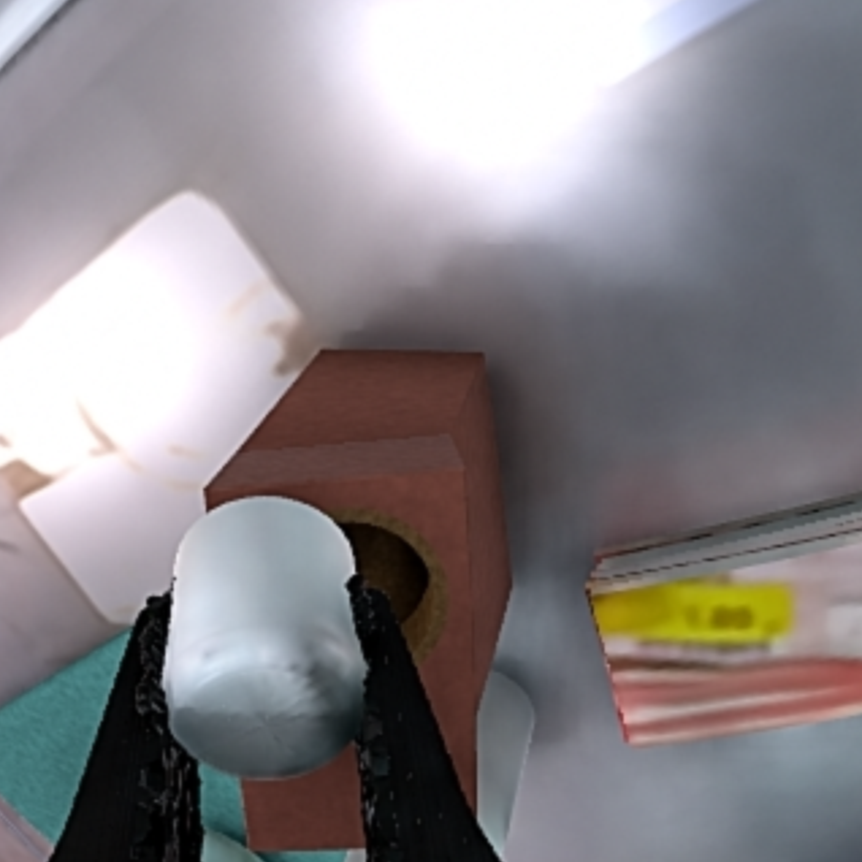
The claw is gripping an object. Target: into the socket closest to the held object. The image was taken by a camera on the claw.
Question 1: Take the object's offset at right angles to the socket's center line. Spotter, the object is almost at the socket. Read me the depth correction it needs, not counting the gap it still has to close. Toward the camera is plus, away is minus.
-8.0 mm

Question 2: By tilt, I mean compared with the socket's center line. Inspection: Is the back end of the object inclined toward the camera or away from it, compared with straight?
The back end is inclined 18.2° away from the camera.

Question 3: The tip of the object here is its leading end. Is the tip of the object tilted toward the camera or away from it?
toward

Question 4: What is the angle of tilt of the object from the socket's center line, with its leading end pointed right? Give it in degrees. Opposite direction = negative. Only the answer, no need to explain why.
-10.8

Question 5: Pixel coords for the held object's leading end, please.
(264, 571)

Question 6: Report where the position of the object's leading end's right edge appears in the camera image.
(352, 581)

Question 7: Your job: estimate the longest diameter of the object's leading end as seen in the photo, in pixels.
178 px

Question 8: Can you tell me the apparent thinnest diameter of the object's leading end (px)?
141 px

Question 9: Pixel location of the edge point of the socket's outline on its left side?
(269, 583)

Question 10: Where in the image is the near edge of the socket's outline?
(370, 523)

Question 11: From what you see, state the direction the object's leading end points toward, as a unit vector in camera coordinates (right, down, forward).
[0.03, -0.47, 0.88]

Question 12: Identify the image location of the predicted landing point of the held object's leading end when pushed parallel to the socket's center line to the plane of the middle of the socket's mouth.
(279, 534)

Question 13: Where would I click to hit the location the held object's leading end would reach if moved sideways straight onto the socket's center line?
(346, 648)
